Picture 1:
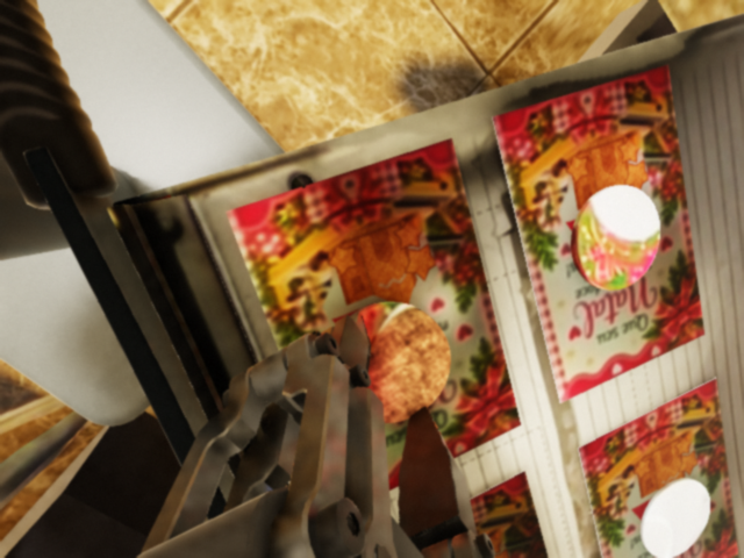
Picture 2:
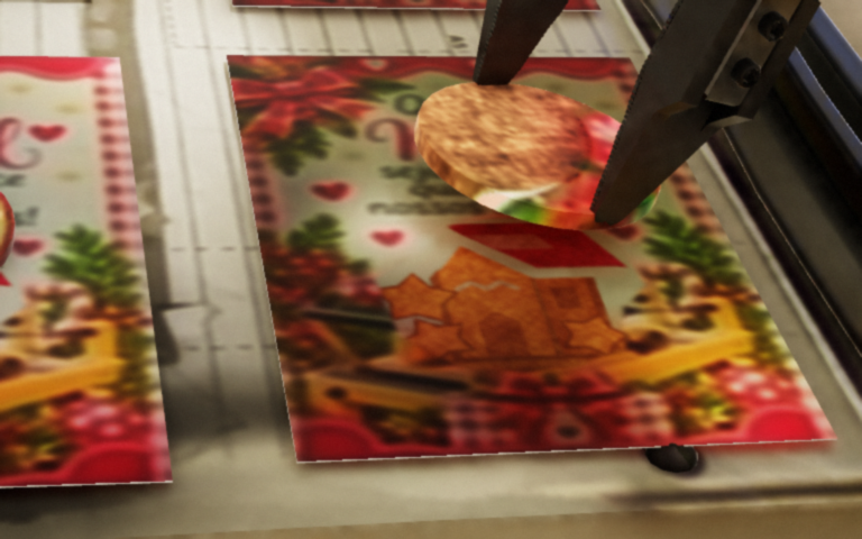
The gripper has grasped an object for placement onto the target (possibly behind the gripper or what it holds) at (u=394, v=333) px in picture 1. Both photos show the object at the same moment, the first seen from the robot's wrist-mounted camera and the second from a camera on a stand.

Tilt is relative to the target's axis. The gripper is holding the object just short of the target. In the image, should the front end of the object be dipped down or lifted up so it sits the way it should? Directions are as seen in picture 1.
down
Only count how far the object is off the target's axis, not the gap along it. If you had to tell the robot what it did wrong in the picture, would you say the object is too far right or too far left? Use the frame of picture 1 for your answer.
I'd say it's too far left.
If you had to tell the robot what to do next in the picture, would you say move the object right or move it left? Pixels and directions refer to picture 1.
I'd say move it right.
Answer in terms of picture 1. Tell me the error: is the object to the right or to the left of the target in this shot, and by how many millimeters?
To the left, 6.7 millimeters
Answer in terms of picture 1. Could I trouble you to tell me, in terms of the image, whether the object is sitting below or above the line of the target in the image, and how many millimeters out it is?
Below, 8.5 mm
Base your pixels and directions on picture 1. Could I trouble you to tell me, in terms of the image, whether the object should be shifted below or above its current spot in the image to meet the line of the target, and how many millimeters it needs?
Above, 8.5 mm
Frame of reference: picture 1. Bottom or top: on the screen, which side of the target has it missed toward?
bottom
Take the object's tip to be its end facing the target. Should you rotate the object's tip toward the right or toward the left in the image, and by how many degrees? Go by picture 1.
Toward the left, 7.4°
